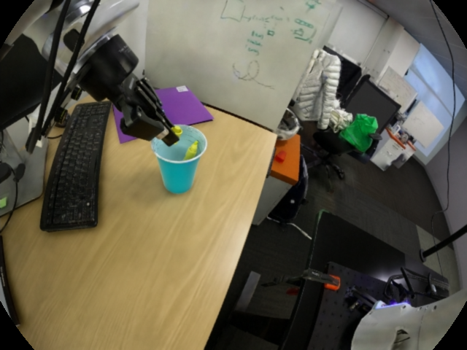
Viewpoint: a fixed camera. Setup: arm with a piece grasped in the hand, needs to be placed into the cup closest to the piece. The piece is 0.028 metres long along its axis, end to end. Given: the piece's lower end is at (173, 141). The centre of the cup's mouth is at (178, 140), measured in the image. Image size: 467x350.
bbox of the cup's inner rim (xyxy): [152, 125, 205, 160]
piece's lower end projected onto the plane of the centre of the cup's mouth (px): (173, 144)
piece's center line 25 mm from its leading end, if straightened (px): (173, 129)
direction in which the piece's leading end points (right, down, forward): [-0.42, 0.66, 0.62]

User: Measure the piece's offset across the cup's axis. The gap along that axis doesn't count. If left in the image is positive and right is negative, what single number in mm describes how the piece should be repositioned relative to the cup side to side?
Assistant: -9.4 mm

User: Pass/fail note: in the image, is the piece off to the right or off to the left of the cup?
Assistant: Off to the left

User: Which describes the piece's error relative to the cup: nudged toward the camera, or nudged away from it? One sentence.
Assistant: It's nudged toward the camera.

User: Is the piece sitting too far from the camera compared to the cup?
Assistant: No
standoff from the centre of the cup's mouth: 7.4 mm
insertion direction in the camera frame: [-0.23, 0.61, 0.76]
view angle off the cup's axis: 48°
